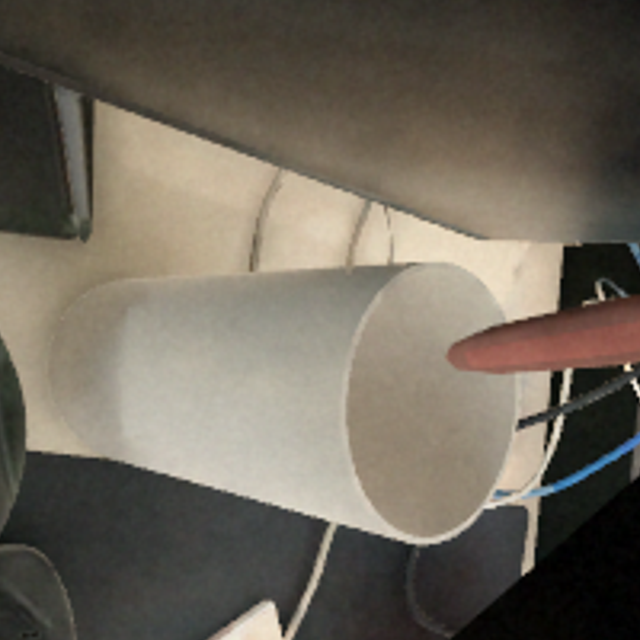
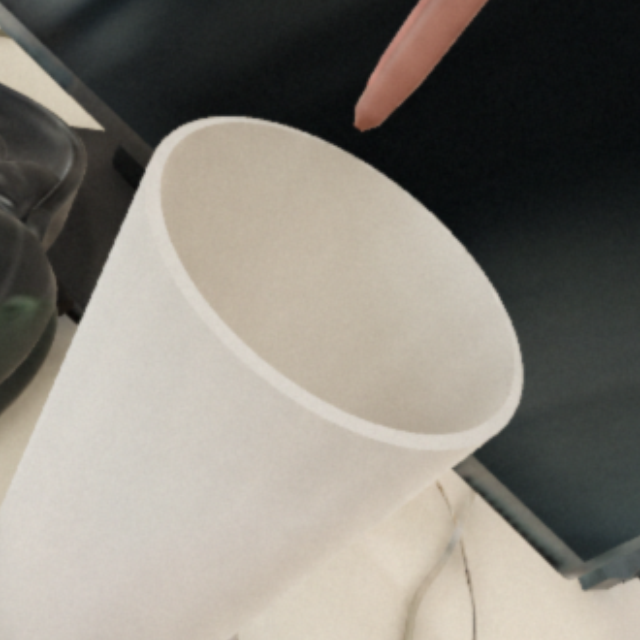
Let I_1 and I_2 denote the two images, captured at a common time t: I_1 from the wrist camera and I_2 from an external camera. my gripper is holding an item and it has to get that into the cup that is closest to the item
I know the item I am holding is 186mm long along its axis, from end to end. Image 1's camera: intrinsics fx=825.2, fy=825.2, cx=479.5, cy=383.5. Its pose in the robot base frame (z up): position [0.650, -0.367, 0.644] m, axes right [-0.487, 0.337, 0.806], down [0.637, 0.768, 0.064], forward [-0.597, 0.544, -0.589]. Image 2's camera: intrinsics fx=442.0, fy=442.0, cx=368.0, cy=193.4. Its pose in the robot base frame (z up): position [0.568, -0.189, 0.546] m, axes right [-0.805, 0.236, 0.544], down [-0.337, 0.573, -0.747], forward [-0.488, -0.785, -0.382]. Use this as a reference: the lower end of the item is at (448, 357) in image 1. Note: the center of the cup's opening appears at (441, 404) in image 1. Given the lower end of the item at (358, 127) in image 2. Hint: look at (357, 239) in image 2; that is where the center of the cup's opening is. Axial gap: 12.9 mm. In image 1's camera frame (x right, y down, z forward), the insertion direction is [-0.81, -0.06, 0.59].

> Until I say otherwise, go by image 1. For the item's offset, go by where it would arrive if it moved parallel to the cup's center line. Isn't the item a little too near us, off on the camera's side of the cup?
Yes

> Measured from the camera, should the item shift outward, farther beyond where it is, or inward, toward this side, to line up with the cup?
Outward

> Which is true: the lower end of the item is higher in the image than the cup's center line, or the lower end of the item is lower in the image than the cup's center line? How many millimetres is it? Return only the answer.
11.8 mm higher

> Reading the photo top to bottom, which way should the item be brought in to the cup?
Toward the bottom

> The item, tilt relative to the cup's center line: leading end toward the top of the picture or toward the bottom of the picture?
down

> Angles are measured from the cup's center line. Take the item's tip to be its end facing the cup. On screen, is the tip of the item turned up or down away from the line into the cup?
down

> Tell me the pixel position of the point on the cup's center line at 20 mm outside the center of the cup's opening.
(503, 410)

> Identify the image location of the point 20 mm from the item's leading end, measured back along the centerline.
(517, 346)

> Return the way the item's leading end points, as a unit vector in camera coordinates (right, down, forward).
[-0.81, 0.10, 0.58]

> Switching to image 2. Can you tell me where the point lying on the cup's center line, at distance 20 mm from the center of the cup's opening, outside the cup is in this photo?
(421, 153)

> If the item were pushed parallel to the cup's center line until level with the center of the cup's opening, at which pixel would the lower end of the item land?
(325, 176)

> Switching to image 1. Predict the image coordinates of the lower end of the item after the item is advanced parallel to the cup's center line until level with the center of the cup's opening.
(407, 355)

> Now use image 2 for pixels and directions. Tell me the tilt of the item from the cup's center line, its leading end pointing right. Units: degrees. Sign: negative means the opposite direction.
-2
